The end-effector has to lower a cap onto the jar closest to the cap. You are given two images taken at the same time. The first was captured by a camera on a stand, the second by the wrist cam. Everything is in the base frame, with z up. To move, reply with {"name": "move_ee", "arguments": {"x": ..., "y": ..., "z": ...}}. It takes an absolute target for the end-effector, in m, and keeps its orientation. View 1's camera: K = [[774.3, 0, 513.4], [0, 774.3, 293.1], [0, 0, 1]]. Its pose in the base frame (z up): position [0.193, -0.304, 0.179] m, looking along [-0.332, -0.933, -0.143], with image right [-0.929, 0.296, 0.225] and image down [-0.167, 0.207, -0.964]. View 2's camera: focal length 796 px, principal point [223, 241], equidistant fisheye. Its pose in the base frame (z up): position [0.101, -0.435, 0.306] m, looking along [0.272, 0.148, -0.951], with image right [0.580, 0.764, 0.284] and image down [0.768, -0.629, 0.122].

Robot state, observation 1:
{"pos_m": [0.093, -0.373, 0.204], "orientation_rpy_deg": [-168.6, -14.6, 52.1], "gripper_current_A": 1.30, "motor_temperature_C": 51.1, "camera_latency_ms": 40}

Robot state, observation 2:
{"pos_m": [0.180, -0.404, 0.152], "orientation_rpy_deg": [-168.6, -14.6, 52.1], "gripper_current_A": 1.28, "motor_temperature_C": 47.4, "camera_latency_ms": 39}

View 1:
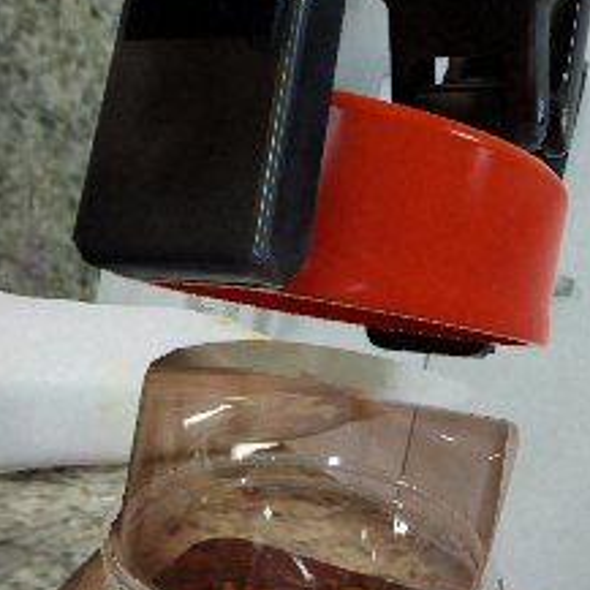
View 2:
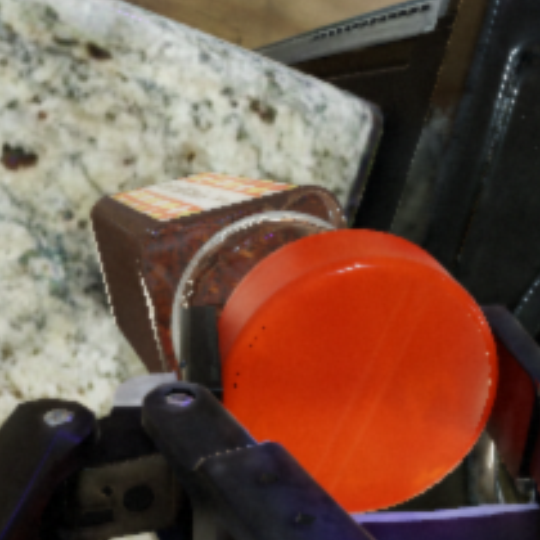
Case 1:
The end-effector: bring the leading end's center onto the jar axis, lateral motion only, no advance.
{"name": "move_ee", "arguments": {"x": 0.177, "y": -0.406, "z": 0.152}}
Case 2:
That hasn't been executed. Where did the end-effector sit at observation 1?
[0.093, -0.373, 0.204]
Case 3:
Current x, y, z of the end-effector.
[0.180, -0.404, 0.152]
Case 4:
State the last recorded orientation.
[-168.6, -14.6, 52.1]
